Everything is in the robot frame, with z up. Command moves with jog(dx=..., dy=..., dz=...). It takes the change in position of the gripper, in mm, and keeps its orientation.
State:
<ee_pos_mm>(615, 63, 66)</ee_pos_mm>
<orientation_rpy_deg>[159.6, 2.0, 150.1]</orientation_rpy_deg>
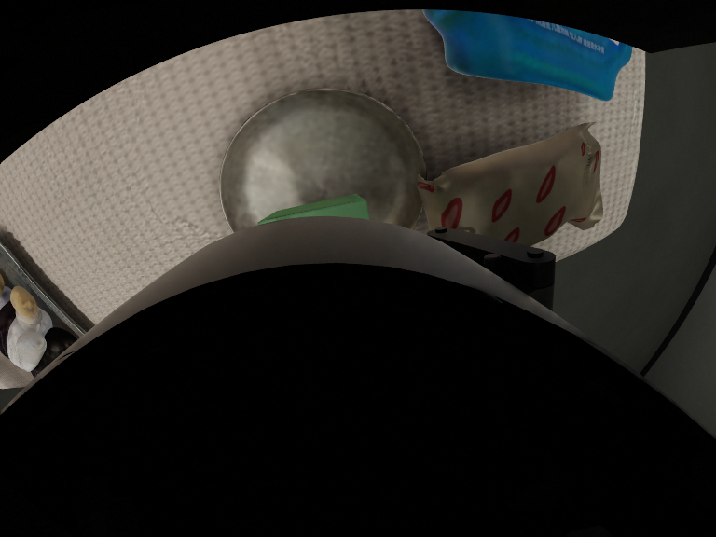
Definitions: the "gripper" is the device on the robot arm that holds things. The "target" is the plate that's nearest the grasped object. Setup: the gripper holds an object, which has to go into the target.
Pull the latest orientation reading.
[159.6, 2.0, 150.1]
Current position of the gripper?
(615, 63, 66)
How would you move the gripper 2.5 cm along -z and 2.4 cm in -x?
jog(dx=-24, dy=0, dz=-25)
